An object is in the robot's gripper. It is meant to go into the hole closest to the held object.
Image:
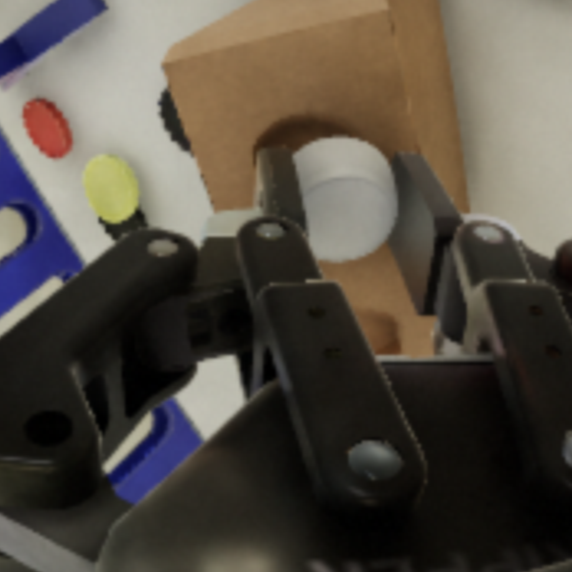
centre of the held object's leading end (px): (334, 187)
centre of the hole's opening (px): (309, 167)
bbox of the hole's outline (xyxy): [249, 113, 368, 217]
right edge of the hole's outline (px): (368, 166)
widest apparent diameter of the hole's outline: 119 px
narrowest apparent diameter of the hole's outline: 104 px
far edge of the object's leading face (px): (334, 232)
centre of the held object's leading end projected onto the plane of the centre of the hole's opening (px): (333, 163)
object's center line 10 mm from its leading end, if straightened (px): (335, 209)

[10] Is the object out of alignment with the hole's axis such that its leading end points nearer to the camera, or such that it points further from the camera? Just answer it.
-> nearer

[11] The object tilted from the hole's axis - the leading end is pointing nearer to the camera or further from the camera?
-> nearer

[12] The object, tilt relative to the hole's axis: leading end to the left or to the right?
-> left
